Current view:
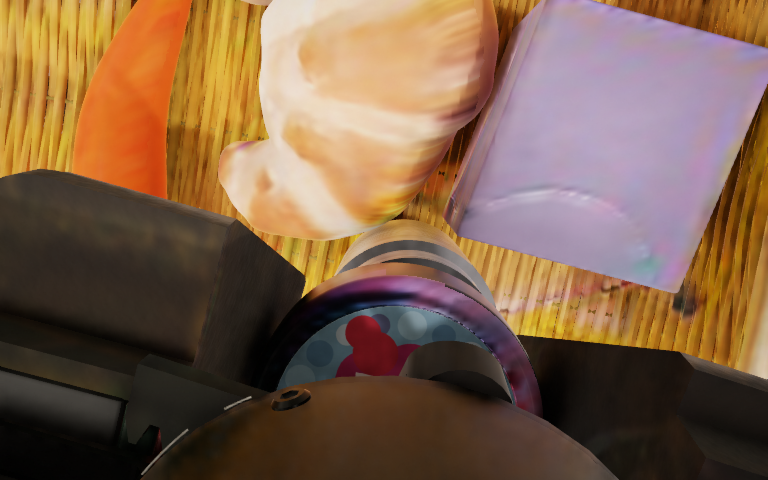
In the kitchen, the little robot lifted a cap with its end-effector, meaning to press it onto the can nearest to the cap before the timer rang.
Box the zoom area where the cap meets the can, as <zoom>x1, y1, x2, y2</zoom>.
<zoom>170, 80, 570, 480</zoom>
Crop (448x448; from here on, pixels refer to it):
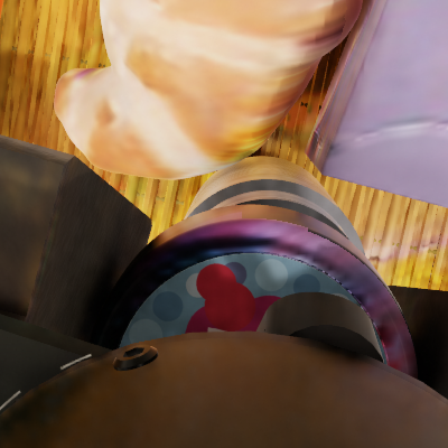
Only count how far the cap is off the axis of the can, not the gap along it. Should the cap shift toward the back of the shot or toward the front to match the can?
Toward the front
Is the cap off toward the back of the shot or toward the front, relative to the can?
Toward the back
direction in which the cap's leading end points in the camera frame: [0.01, -0.10, 0.99]
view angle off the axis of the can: 15.0 degrees
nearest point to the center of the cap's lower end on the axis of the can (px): (273, 345)
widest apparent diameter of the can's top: 198 px
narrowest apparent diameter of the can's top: 190 px
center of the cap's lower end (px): (250, 352)
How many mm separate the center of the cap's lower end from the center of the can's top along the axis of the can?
Hard to tell from nearly end-on: about 26 to 44 mm. A side view would help.
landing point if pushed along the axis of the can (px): (250, 302)
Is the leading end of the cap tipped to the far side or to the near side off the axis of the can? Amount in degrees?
far side, 0.9 degrees
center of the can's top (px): (268, 296)
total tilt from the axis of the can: 0.9 degrees
